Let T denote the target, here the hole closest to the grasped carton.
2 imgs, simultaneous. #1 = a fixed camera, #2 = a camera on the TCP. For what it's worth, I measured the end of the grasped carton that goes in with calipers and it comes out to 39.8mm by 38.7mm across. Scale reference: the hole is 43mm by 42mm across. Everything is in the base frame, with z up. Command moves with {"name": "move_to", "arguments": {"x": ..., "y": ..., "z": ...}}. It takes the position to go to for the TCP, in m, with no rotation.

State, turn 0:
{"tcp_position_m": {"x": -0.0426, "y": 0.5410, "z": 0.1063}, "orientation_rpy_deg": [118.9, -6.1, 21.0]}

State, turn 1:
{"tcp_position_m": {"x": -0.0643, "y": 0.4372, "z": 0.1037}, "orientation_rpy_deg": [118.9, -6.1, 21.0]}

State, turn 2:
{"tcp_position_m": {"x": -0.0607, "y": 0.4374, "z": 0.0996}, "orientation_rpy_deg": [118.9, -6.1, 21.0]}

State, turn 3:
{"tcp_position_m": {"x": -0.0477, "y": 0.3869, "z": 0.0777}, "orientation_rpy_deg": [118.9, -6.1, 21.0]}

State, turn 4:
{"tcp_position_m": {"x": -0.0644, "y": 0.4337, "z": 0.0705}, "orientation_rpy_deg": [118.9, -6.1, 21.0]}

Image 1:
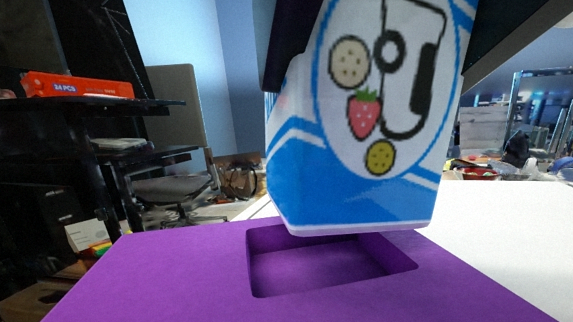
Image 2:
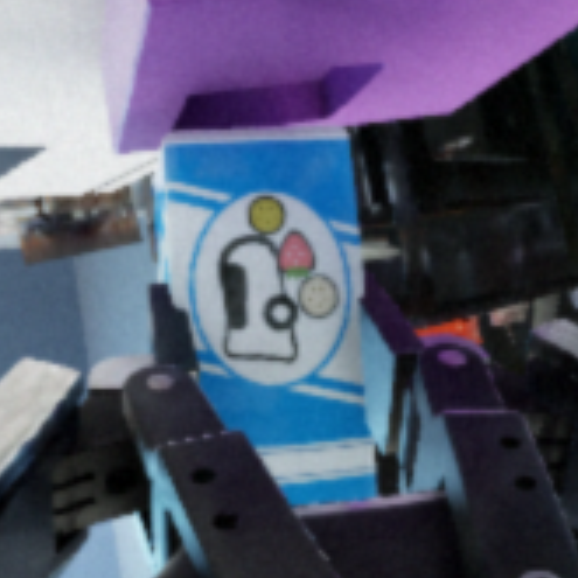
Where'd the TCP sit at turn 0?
{"x": -0.0426, "y": 0.5410, "z": 0.1063}

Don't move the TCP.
{"name": "move_to", "arguments": {"x": -0.0644, "y": 0.4337, "z": 0.0705}}

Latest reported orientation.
[118.9, -6.1, 21.0]
